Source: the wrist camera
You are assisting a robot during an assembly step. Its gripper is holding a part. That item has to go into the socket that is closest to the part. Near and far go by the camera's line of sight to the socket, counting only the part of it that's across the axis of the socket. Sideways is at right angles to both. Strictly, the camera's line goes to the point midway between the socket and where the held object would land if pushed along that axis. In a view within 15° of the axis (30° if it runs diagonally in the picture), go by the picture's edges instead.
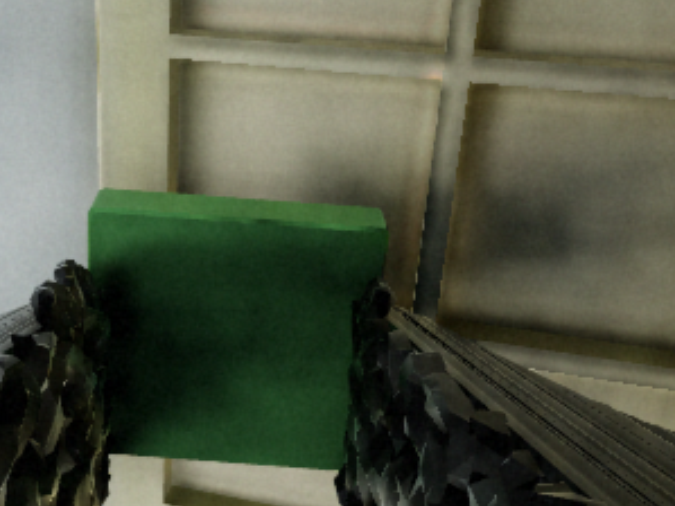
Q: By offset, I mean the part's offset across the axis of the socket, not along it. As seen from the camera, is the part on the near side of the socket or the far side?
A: far
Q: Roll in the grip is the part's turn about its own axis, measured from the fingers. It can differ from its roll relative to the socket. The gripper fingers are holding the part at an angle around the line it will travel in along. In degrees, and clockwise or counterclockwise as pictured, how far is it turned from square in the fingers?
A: 2 degrees, clockwise
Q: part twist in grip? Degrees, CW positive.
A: +2°
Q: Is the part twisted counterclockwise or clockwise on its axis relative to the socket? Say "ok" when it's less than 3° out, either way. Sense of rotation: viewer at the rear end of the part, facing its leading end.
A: ok
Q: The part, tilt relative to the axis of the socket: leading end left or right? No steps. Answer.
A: left
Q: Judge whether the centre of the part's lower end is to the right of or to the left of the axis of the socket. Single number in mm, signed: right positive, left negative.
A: -0.1
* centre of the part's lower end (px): [231, 320]
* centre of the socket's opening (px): [292, 196]
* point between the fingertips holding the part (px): [228, 353]
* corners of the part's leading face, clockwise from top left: [97, 186], [383, 206], [350, 441], [96, 421]
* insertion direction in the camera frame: [0.24, -0.31, 0.92]
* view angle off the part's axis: 32°
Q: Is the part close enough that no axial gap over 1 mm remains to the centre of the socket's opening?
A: no
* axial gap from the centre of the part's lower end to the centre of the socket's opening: 11.3 mm
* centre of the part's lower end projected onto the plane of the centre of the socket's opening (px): [256, 268]
